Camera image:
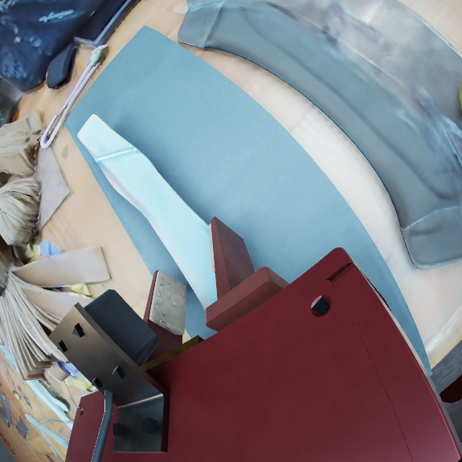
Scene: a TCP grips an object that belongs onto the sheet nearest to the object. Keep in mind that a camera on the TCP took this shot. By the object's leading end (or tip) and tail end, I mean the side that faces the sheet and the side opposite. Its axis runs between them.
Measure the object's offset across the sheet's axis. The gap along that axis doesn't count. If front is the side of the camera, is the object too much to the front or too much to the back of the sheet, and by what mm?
Too much to the back, 12.1 mm.

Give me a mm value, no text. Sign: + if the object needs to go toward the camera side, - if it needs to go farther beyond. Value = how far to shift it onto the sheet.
12.1

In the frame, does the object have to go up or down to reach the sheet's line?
It has to go up in the frame.

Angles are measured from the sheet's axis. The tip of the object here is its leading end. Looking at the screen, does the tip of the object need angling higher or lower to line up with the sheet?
Lower
